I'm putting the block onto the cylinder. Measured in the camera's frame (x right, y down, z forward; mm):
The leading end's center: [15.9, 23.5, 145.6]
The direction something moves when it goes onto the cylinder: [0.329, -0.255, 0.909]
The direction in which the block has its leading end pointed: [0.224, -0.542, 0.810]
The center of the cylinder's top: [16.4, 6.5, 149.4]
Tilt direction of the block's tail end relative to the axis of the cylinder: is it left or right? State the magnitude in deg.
5 degrees right

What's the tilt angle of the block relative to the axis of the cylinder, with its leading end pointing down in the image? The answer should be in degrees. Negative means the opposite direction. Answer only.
-18

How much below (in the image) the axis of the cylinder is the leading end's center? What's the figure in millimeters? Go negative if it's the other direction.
15

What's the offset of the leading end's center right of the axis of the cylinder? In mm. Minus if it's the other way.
2
